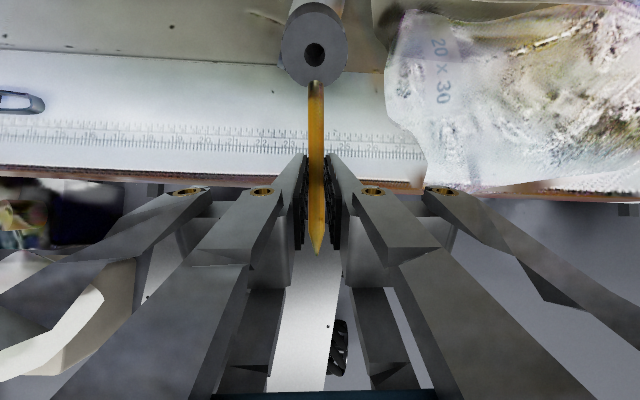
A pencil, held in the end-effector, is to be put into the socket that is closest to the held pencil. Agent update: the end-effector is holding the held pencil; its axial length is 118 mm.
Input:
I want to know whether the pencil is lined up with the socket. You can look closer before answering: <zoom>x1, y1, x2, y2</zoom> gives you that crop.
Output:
<zoom>260, 10, 390, 140</zoom>
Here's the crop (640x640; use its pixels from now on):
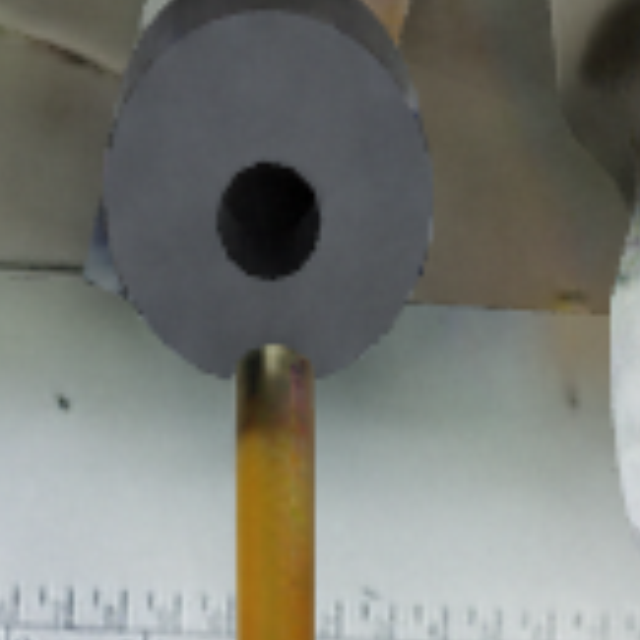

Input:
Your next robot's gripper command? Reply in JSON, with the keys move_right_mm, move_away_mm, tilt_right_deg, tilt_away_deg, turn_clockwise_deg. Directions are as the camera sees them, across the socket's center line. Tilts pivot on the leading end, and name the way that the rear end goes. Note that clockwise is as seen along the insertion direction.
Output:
{"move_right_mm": -0.3, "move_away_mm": -9.1, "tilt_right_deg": 1, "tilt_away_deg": -25, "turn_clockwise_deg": 0}
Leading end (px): (273, 367)
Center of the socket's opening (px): (269, 223)
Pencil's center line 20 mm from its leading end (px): (274, 494)
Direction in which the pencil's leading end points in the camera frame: [-0.01, -0.99, 0.15]
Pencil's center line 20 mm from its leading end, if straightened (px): (275, 444)
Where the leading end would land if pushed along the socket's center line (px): (272, 289)
